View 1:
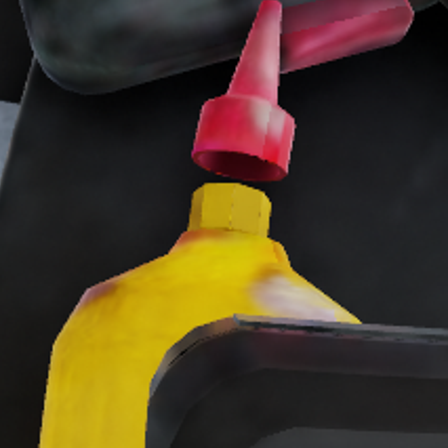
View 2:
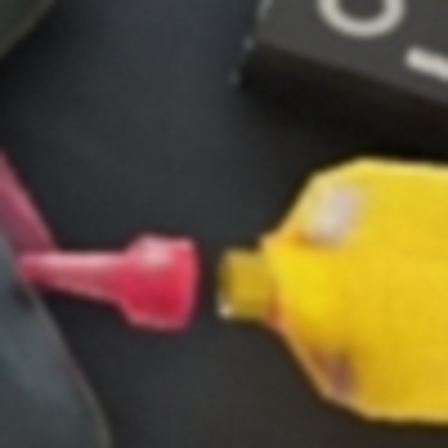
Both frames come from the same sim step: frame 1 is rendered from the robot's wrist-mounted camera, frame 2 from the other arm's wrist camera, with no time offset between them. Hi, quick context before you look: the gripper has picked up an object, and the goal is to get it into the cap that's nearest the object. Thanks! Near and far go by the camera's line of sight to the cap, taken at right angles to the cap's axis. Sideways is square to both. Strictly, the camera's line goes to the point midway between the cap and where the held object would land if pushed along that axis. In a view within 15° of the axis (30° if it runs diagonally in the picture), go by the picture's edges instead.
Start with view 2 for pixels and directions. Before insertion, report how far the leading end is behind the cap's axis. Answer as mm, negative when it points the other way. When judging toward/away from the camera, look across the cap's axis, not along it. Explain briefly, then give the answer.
View 2: leading end at (225, 283), cap at (183, 286)
View 1: leading end at (232, 197), cap at (239, 165)
Let g be the gap along the axis, d the offset away from view 2's camera, and s the offset downward in view 2
s ≈ -2.0 mm
In view 2 it looks 9.5 mm out along the axis: 0.97 g - 0.24 d = 9.5
In view 1 it looks 6.5 mm out along the axis: 0.96 g + 0.27 d + 0.1 s = 6.5
Solving: g = 8.5 mm, d = -5.3 mm
So: -5.3

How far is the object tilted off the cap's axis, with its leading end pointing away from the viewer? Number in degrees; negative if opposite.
5

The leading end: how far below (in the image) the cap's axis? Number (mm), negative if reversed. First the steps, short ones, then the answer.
Leading end at (225, 283), cap at (183, 286)
Gap along the axis ≈ 8.5 mm
Pushed straight in, it lands at (190, 278)
Its miss has a component of 8.8 px toward the top of the picture
Scale that way ≈ 4.29 px/mm
Offset = 8.8 / 4.29 = 2.1 mm
So: -2.1

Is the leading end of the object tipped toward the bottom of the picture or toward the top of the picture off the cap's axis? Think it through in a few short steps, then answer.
Leading end at (225, 283)
30 mm back along its center line: (351, 290)
If it were straight, that would be at (346, 304)
The difference has a component of 14.9 px toward the top of the picture
At about 4.23 px/mm, that's 14.9 / 4.23 = 3.5 mm
Its rear end leans asin(3.5 / 30) = 7° that way, so its leading end points toward the bottom of the picture
So: Down
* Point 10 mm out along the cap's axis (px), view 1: (229, 211)
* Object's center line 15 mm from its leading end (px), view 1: (223, 270)
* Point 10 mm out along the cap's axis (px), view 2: (224, 292)
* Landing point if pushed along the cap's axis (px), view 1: (241, 157)
